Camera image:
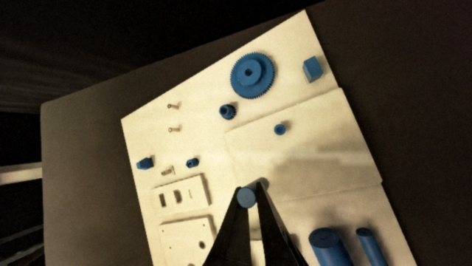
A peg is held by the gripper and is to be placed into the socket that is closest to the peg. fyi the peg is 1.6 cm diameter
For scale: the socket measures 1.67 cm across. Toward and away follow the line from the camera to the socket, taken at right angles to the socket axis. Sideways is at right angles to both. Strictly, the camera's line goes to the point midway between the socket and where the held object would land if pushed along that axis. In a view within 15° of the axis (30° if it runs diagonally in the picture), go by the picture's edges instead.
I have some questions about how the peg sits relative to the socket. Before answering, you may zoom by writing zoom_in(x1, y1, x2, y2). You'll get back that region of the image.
zoom_in(210, 130, 310, 230)
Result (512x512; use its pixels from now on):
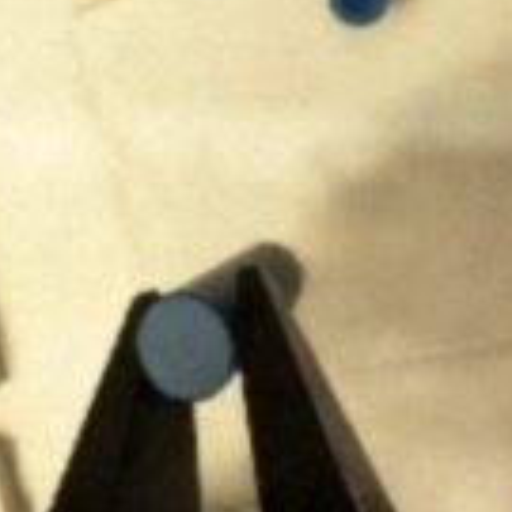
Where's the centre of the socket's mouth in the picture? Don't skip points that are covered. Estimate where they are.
(270, 275)
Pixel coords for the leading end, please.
(262, 284)
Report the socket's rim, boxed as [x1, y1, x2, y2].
[237, 241, 304, 308]
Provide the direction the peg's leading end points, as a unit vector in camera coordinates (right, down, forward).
[0.41, 0.14, 0.90]
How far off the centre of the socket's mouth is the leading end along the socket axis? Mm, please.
Hard to tell from this far: probably 16 to 37 mm. A closer look would help.
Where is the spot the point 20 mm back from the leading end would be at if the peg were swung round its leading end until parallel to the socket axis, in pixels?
(242, 320)
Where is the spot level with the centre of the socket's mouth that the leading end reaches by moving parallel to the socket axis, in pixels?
(283, 246)
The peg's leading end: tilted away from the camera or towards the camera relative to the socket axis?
away
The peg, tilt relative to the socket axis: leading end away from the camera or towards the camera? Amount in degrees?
5 deg away
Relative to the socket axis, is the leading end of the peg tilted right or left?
right
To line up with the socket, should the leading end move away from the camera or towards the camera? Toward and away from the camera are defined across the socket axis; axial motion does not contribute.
away
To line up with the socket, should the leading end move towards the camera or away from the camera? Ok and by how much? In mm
8.3 mm away
